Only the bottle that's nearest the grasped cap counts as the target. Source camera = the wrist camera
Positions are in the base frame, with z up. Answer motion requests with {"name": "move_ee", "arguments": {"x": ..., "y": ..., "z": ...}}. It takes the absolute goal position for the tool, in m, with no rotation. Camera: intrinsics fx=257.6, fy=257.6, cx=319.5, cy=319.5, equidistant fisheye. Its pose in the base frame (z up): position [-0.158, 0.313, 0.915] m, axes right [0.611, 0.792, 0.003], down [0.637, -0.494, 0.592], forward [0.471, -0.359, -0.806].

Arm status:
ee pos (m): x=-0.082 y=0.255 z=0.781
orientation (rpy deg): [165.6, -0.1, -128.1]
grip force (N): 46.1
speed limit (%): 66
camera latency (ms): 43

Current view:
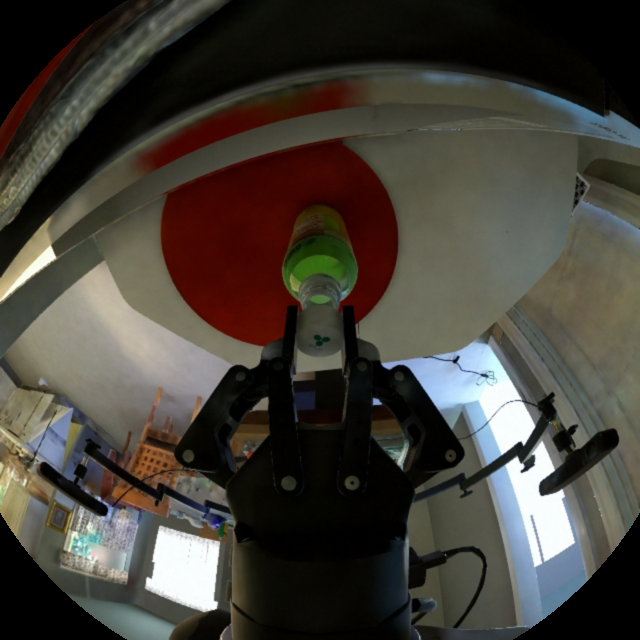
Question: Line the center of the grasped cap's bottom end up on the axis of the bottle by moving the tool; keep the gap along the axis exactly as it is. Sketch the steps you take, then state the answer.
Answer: Now at x=-0.082 y=0.255 z=0.781
Move by x=0.001 y=0.000 z=0.000
x: -0.082 + 0.001 = -0.081
y: 0.255 + 0.000 = 0.255
z: 0.781 + 0.000 = 0.781
Answer: {"name": "move_ee", "arguments": {"x": -0.081, "y": 0.255, "z": 0.781}}
